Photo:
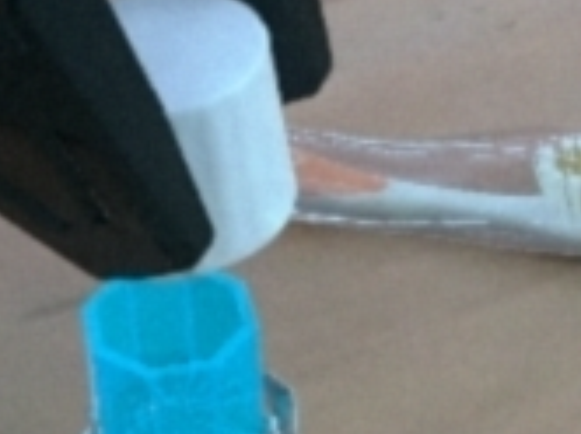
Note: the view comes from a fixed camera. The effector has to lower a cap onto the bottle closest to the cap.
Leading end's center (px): (177, 204)
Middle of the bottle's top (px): (169, 316)
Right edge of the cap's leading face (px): (296, 186)
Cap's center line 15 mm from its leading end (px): (153, 76)
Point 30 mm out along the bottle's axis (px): (148, 69)
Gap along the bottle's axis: 14 mm
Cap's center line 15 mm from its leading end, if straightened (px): (167, 76)
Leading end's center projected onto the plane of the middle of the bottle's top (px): (186, 315)
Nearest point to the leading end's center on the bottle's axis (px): (160, 205)
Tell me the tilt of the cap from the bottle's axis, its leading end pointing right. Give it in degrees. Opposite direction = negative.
+5
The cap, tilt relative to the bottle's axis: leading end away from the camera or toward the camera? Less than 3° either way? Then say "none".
none
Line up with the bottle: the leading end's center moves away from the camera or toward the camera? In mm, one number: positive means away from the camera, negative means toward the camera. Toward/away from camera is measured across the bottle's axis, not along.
0
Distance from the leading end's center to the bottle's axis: 2 mm
